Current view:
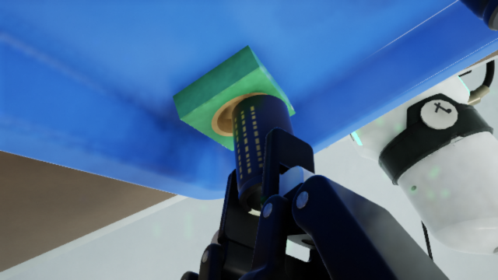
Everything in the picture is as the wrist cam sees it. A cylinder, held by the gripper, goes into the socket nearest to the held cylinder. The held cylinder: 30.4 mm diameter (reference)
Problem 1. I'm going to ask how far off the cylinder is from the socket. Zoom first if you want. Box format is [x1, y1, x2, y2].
[180, 10, 340, 170]
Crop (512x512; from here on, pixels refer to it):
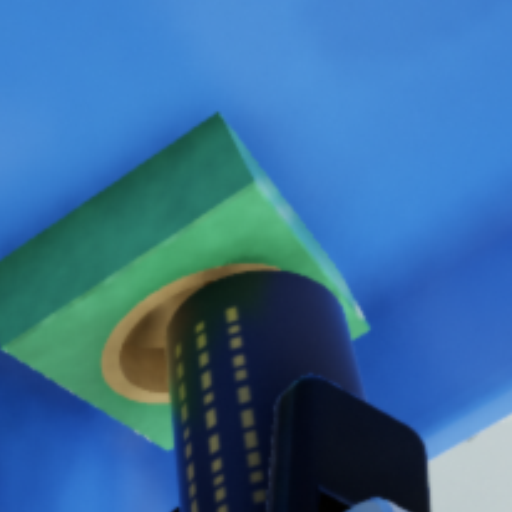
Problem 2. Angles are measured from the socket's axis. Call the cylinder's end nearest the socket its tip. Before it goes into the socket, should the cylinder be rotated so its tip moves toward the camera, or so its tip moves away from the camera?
It should be rotated so its tip moves toward the camera.
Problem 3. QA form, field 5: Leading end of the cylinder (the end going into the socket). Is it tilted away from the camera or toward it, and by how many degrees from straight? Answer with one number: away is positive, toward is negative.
13°
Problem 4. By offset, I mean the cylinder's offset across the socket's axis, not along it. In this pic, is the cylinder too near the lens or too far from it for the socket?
Too near
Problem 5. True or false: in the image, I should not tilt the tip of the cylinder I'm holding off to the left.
False
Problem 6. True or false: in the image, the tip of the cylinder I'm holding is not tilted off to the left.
True
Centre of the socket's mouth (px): [205, 338]
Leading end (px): [255, 334]
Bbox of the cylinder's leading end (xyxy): [164, 265, 345, 395]
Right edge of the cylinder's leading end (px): [343, 308]
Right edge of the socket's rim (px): [287, 300]
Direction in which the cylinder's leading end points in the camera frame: [-0.10, -0.76, 0.64]
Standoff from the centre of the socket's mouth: 7 mm
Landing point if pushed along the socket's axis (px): [241, 304]
